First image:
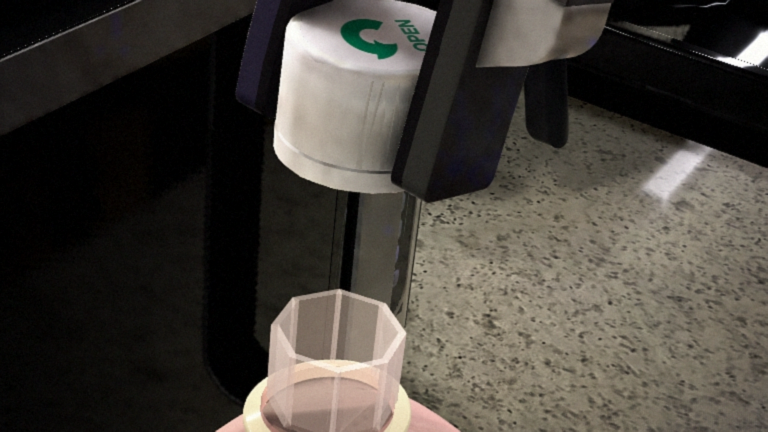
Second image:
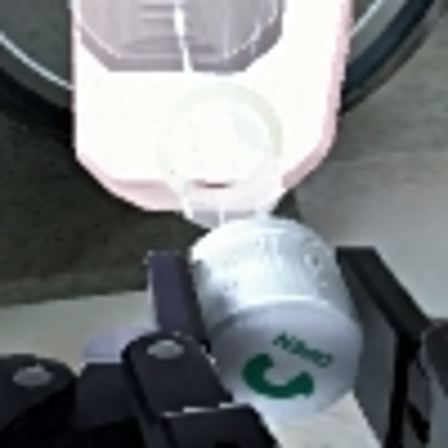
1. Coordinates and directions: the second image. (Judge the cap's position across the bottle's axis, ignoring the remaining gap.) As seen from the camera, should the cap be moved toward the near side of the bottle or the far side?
far
